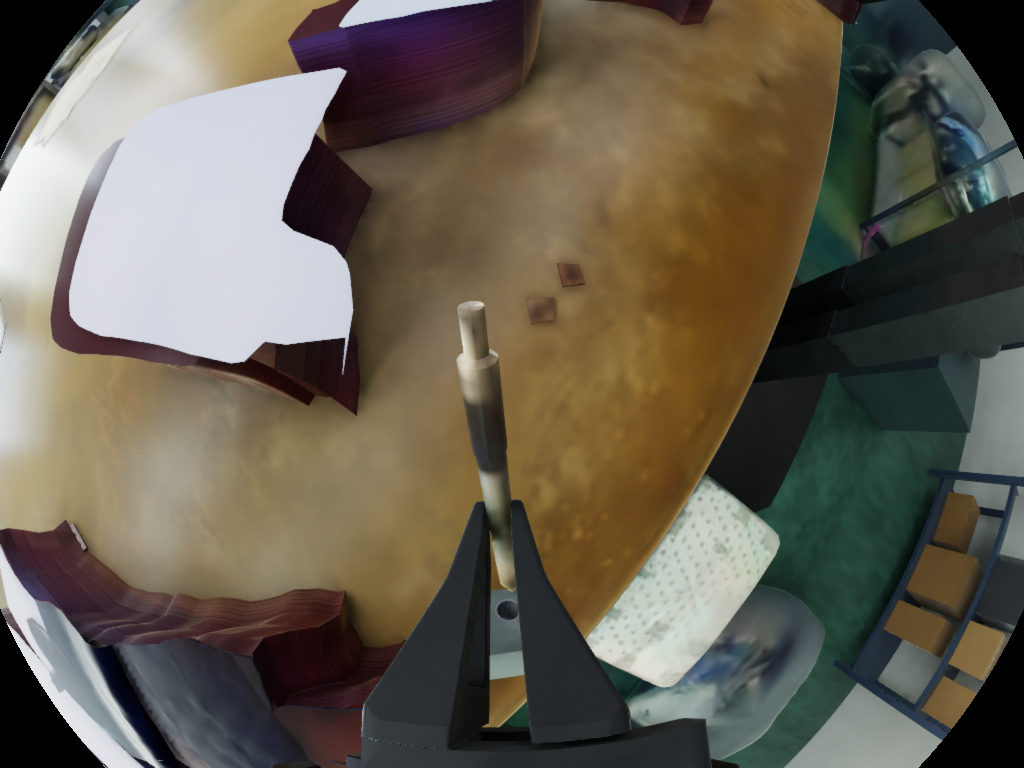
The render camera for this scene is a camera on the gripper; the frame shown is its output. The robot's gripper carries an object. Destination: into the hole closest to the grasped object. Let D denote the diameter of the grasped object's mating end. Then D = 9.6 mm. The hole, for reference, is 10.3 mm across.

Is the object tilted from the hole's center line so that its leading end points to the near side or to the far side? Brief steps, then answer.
If it were straight, the object would be seen about 30° from end-on
It's seen about 24° from end-on
Its tail end leans 30 - 24 = 6° to the near side, so its leading end points to the far side
=> Far side

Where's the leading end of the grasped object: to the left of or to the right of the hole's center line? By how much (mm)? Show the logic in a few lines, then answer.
Leading end at (512, 591), hole at (508, 610)
Gap along the axis ≈ 0.8 mm
Pushed straight in, it lands at (512, 592)
Its miss has a component of 2.1 px right
Scale that way ≈ 2.18 px/mm
Offset = 2.1 / 2.18 = 1.0 mm
=> 1.0 mm right

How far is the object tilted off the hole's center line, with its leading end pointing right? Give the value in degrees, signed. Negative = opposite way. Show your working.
Leading end at (512, 591)
50 mm back along its center line: (503, 536)
If it were straight, that would be at (519, 526)
The difference has a component of 14.4 px left
At about 2.72 px/mm, that's 14.4 / 2.72 = 5.3 mm
Its tail end leans asin(5.3 / 50) = 6° that way, so its leading end points right
=> 6

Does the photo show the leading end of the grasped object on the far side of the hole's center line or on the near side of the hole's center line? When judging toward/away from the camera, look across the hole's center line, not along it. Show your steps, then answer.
Leading end at (512, 591), hole at (508, 610)
Gap along the axis ≈ 0.8 mm
Pushed straight in, it lands at (512, 592)
Its miss has a component of 18.3 px to the far side
Scale that way ≈ 1.82 px/mm
Offset = 18.3 / 1.82 = 10.1 mm
=> Far side
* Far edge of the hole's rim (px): (509, 600)
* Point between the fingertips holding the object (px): (499, 508)
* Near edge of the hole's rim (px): (507, 619)
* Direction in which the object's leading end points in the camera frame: [0.07, 0.82, 0.57]
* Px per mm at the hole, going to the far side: 1.9
